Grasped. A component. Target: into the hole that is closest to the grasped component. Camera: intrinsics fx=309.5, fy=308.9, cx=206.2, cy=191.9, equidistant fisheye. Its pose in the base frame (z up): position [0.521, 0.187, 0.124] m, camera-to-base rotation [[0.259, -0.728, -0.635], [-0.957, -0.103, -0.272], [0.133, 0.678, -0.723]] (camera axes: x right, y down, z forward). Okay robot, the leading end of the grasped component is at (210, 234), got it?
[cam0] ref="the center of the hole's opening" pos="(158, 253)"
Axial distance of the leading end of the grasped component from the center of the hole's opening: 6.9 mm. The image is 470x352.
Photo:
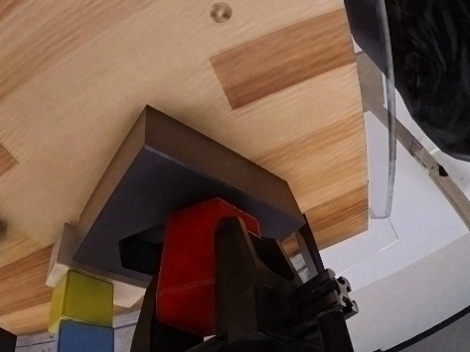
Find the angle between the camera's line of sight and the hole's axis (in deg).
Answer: 54
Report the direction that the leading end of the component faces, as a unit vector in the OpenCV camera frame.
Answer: [0.01, -0.61, 0.79]
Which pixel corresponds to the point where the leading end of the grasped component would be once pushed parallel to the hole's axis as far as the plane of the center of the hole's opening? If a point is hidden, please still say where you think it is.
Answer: (208, 222)
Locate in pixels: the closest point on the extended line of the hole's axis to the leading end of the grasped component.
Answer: (159, 265)
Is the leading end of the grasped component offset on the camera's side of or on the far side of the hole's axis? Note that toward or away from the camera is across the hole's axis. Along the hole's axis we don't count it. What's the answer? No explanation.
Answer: camera's side
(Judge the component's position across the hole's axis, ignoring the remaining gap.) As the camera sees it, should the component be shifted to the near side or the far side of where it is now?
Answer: the far side
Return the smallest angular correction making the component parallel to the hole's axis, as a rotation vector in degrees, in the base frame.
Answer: [9, -3, 0]
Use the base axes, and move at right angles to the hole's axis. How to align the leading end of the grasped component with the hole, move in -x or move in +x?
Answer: -x
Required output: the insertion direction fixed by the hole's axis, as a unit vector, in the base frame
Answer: [0.00, 0.00, -1.00]
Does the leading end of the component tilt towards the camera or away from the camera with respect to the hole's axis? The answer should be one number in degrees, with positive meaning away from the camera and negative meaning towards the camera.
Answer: 5
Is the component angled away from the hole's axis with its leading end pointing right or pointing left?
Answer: right
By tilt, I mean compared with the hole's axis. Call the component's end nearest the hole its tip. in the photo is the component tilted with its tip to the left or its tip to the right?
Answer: right
